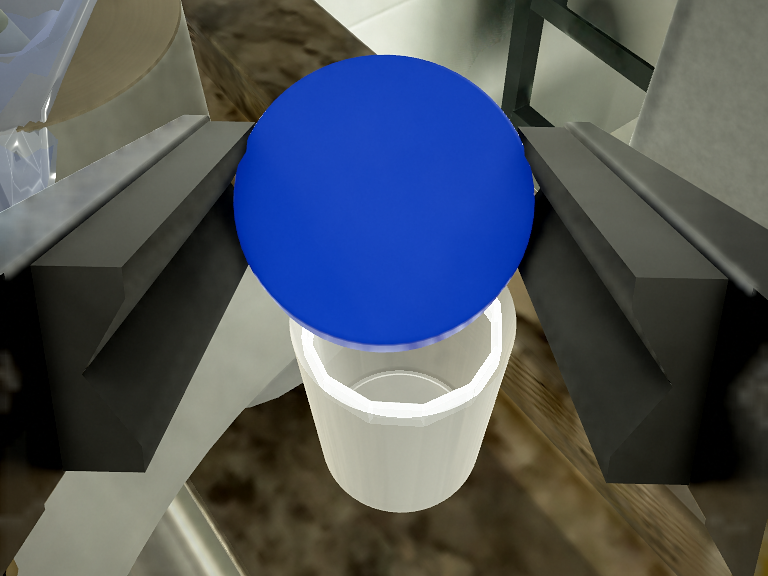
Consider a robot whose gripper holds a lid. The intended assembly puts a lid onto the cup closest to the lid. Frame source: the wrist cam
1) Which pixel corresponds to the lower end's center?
[384, 212]
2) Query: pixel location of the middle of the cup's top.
[402, 320]
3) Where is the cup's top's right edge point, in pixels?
[504, 321]
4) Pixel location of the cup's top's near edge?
[402, 412]
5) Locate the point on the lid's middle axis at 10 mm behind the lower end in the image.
[383, 194]
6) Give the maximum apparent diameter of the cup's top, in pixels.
201 px
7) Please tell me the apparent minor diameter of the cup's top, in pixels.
167 px
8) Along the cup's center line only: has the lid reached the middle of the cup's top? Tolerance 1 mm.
no
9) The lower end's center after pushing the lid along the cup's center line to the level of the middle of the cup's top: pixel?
[385, 319]
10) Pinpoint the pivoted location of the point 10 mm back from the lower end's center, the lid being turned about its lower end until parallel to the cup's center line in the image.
[383, 168]
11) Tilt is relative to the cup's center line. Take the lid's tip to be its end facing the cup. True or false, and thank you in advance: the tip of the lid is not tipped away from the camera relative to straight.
False
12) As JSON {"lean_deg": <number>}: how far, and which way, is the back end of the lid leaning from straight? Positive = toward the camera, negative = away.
{"lean_deg": 26}
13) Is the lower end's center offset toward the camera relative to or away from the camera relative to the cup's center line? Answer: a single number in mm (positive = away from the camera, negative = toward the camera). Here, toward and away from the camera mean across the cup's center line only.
0.1
